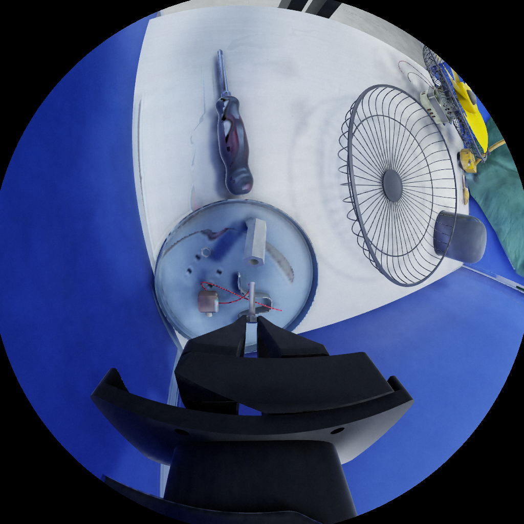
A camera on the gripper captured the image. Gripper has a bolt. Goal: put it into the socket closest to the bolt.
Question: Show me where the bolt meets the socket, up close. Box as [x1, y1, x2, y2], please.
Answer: [200, 250, 300, 350]
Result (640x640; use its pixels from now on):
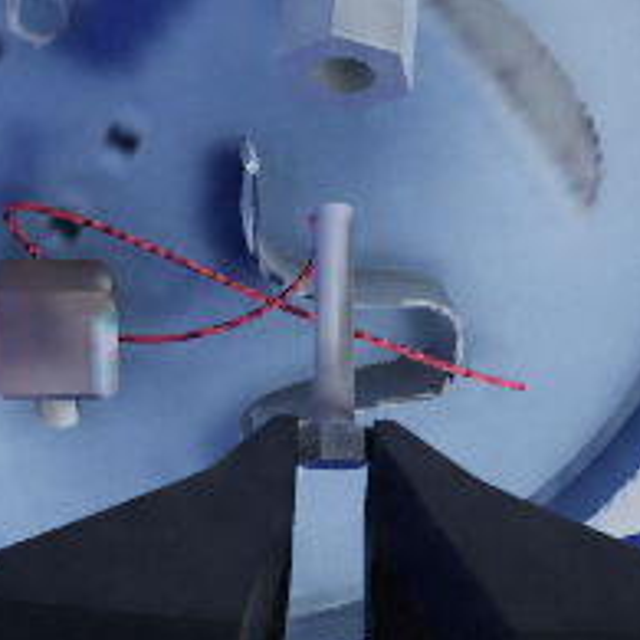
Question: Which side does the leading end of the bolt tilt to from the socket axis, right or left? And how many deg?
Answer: 5 deg left
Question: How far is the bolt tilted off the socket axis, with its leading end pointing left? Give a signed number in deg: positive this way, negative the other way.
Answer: +5
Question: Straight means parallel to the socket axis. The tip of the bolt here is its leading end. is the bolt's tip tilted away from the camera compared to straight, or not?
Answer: no
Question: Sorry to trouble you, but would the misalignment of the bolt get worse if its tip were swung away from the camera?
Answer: No
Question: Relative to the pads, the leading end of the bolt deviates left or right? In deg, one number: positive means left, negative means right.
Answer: +3
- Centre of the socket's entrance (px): (344, 75)
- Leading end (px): (334, 209)
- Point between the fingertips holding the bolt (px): (331, 465)
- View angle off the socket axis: 57 deg
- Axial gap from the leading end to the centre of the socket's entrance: 19 mm
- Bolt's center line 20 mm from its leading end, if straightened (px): (319, 364)
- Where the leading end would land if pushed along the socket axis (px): (347, 76)
